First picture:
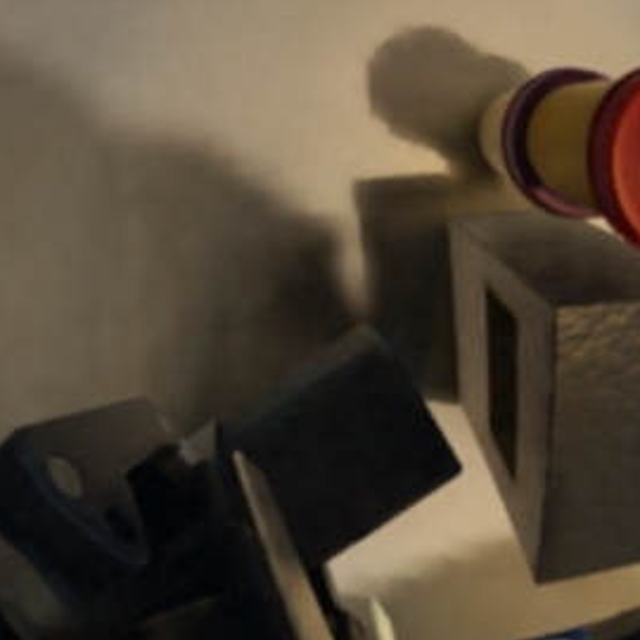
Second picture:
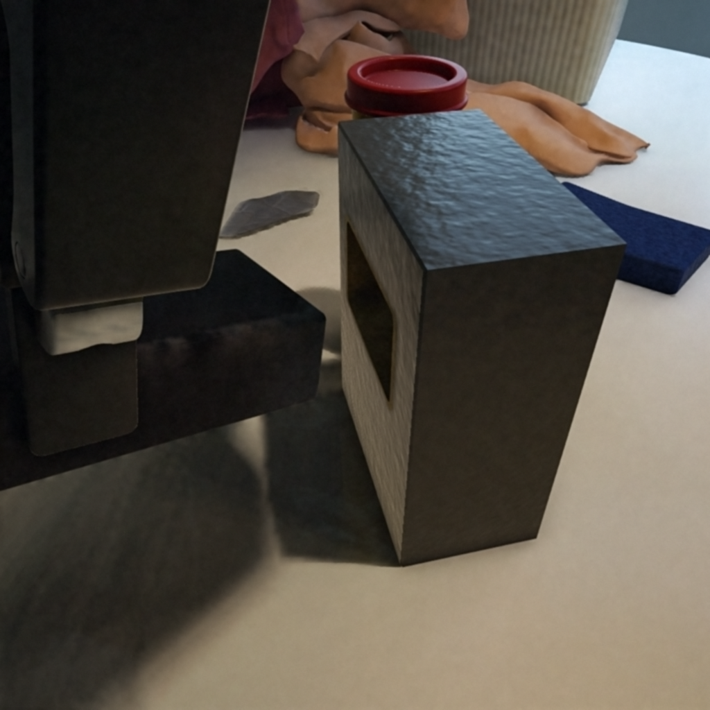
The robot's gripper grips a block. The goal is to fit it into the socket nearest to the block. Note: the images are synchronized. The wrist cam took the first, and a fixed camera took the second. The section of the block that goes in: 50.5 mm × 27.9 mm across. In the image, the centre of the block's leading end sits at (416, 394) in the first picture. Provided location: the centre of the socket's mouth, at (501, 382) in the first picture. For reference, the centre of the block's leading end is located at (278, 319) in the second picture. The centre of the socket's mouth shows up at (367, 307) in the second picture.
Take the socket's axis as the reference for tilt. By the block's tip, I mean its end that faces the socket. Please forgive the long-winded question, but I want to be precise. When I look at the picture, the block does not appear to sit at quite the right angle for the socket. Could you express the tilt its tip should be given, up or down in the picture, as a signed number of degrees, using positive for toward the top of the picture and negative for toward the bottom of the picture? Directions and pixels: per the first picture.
-25°
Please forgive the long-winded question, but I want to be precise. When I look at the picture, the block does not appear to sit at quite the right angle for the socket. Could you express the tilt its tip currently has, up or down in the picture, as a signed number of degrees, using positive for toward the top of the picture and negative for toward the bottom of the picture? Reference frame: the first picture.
+25°
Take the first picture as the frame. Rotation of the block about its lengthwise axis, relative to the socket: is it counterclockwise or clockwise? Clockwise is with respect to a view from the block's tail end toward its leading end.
counterclockwise
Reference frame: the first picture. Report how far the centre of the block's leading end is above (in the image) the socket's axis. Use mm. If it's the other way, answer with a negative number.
0.0
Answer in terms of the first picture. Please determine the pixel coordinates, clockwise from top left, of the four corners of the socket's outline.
(485, 284), (517, 319), (514, 482), (489, 429)
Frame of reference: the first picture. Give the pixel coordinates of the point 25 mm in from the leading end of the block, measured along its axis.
(348, 440)
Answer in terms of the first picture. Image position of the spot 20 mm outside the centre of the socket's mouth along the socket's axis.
(439, 391)
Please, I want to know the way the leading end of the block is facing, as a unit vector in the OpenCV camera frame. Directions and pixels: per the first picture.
[0.83, -0.55, -0.05]
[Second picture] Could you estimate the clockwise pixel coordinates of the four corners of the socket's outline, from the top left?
(346, 217), (393, 317), (389, 405), (347, 299)
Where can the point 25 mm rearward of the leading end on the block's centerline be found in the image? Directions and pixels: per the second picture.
(199, 335)
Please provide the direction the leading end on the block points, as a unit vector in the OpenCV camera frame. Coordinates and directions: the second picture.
[0.80, -0.20, 0.57]
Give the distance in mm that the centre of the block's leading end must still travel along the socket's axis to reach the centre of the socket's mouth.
27.1 mm
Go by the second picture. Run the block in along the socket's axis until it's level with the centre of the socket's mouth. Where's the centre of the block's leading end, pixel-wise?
(367, 307)
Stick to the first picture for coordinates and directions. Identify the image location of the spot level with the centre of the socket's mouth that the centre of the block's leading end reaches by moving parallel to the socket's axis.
(501, 382)
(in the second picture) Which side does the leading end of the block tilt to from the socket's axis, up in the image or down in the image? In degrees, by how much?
3° up
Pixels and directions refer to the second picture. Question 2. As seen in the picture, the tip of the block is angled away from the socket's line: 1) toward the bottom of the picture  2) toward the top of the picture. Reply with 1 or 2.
2
